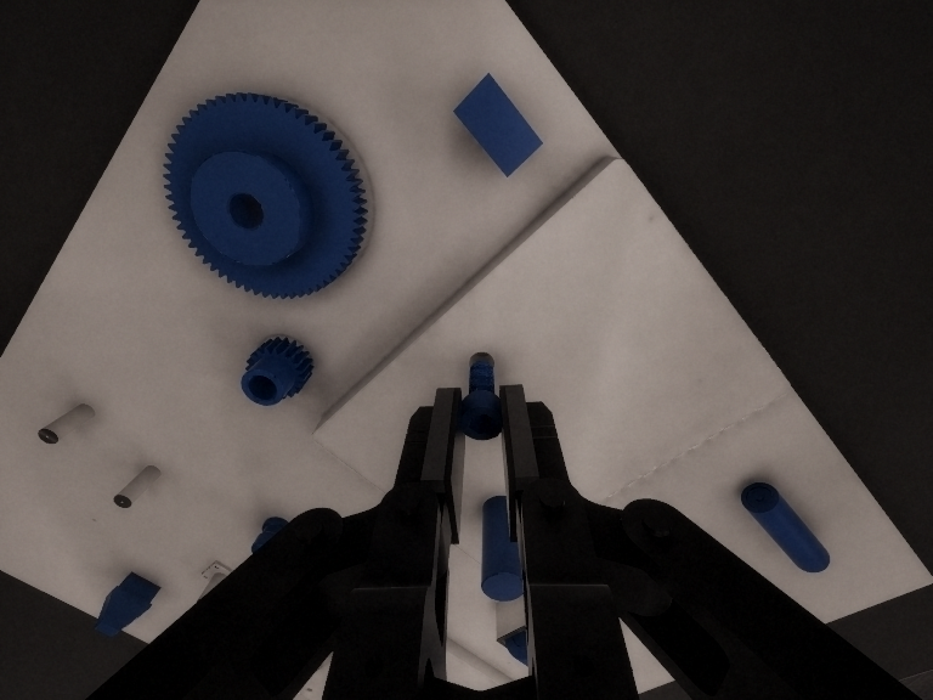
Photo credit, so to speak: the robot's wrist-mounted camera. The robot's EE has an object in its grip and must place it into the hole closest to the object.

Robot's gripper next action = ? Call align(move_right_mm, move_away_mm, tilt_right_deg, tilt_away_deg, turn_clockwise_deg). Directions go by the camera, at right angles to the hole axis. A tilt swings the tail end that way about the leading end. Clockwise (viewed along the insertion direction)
align(-0.1, 0.8, -1, -4, 0)
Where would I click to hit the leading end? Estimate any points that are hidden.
(481, 370)
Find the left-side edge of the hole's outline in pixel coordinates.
(469, 363)
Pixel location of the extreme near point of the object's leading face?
(482, 360)
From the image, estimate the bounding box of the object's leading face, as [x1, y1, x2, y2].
[469, 360, 493, 380]
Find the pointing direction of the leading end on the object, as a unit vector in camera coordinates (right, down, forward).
[0.04, -0.51, 0.86]
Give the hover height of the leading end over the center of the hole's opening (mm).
6
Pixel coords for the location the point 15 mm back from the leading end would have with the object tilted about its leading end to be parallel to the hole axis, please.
(480, 393)
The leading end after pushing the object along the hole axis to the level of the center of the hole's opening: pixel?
(481, 361)
